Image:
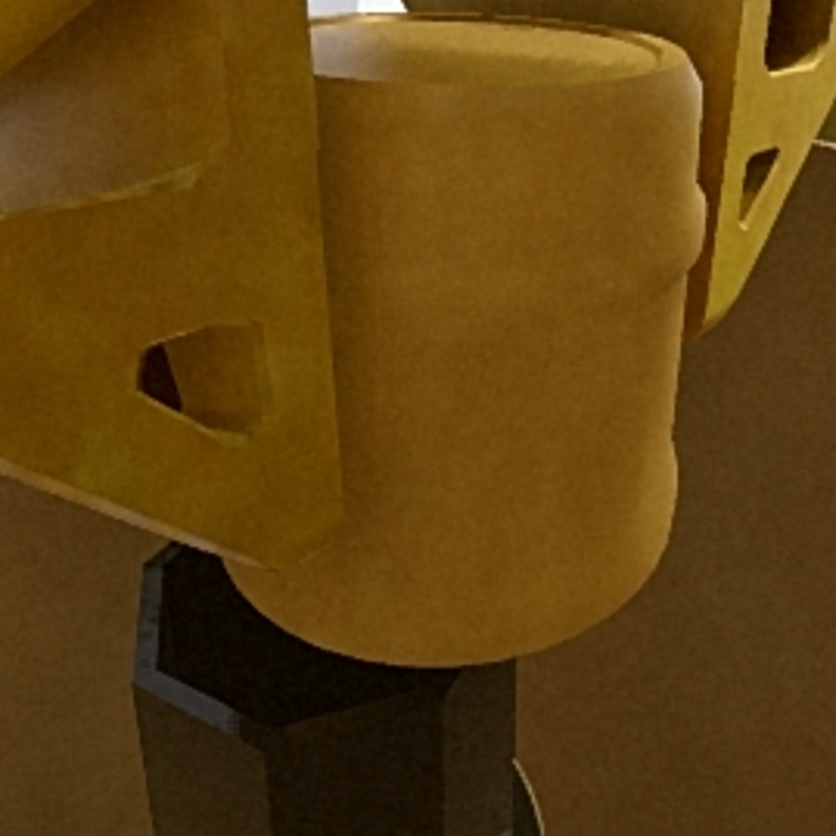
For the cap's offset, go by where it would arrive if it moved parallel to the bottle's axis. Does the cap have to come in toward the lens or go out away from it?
in
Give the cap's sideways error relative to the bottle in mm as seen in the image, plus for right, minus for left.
+9.2 mm
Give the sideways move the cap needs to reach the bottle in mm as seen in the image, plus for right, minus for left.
-9.2 mm
